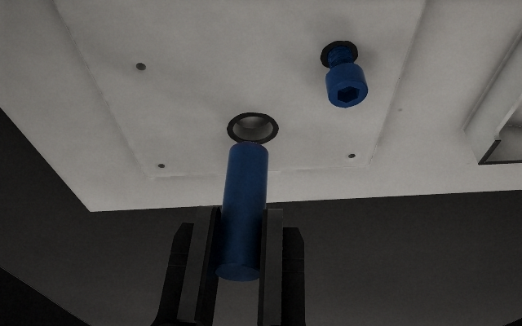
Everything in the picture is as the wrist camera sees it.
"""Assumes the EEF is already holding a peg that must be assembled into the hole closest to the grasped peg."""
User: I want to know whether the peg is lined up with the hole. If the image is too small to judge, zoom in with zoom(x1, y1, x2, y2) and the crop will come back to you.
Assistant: zoom(80, 106, 300, 326)
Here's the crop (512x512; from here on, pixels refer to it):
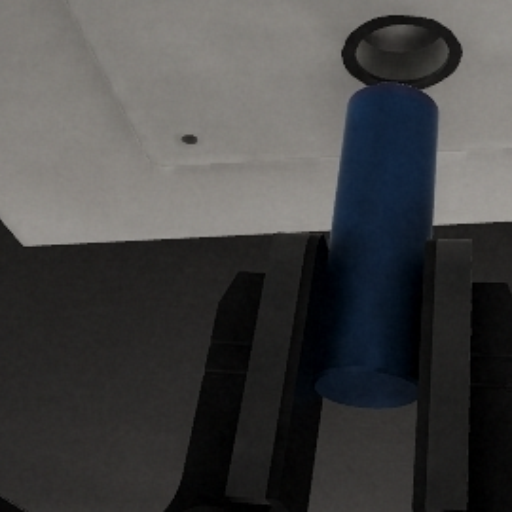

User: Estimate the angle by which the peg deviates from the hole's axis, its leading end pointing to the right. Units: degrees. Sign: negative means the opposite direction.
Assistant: 5

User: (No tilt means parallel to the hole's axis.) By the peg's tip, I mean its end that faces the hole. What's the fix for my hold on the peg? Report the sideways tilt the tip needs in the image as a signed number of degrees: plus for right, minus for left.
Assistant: -5°

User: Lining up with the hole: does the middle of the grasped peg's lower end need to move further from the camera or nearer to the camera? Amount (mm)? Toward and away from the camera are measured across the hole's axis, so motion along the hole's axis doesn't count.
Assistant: 1.7 mm further

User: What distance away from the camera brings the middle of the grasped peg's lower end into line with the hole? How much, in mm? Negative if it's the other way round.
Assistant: 1.7

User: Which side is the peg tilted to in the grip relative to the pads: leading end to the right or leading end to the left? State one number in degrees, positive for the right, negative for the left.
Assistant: -1

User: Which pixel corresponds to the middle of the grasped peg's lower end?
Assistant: (393, 109)

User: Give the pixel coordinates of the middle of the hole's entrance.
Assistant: (402, 55)

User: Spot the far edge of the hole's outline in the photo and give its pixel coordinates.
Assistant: (402, 84)

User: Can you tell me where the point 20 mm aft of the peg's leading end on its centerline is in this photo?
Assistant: (384, 209)

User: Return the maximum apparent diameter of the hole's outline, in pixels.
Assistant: 94

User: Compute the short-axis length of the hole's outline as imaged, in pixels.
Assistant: 59

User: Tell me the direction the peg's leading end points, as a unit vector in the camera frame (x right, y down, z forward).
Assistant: [0.06, -0.81, 0.58]

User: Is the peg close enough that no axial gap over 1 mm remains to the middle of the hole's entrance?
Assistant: no

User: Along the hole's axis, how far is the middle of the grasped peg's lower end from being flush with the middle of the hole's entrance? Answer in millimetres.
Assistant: 13.4 mm

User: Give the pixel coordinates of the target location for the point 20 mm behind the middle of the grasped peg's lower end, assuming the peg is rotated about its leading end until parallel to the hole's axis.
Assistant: (395, 210)

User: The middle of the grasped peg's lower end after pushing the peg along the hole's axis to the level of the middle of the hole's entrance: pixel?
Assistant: (391, 50)
